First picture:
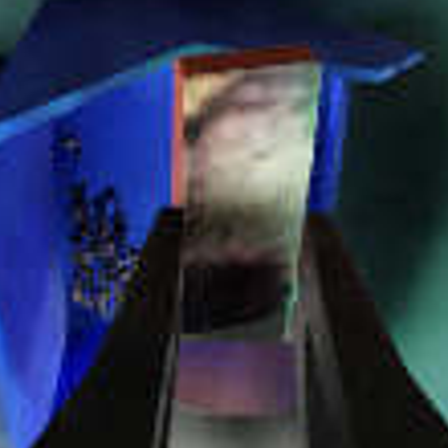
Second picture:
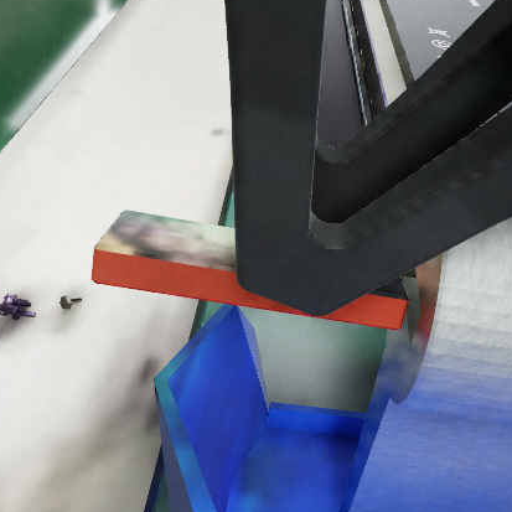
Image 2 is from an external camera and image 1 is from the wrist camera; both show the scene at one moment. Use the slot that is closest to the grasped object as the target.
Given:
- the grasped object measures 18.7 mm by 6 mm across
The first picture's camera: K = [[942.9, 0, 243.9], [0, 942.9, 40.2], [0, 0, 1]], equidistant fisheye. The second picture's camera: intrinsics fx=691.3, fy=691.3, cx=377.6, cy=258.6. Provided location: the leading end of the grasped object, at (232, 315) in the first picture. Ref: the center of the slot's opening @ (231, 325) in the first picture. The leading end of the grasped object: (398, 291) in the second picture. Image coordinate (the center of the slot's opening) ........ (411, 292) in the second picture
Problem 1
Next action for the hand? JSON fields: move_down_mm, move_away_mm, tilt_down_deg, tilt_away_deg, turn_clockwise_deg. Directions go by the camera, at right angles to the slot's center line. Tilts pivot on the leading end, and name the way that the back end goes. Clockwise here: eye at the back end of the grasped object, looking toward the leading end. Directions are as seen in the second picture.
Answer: {"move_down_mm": -0.2, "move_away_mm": -0.1, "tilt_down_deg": 0, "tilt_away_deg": 2, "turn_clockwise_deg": 15}
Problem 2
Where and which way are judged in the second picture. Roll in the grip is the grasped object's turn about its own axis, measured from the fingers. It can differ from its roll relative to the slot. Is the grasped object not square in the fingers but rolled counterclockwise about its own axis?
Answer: Yes
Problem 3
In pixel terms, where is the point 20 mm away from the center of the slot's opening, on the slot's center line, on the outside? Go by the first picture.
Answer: (240, 230)
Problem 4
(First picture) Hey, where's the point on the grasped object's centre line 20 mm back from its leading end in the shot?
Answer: (238, 219)
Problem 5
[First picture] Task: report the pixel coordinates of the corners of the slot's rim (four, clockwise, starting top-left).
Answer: (170, 308), (291, 311), (295, 342), (169, 339)
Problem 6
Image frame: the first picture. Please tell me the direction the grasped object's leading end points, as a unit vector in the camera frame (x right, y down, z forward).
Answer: [-0.05, 0.87, 0.49]
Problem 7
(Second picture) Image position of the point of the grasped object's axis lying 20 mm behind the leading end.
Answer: (280, 271)
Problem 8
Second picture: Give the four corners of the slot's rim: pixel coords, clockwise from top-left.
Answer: (412, 242), (421, 313), (409, 347), (402, 274)
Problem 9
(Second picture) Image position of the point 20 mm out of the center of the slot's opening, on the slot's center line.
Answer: (293, 273)
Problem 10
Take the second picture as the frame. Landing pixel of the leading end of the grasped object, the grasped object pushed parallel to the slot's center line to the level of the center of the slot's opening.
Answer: (410, 293)
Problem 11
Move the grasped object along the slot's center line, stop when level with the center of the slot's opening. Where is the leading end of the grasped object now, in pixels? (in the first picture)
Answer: (231, 324)
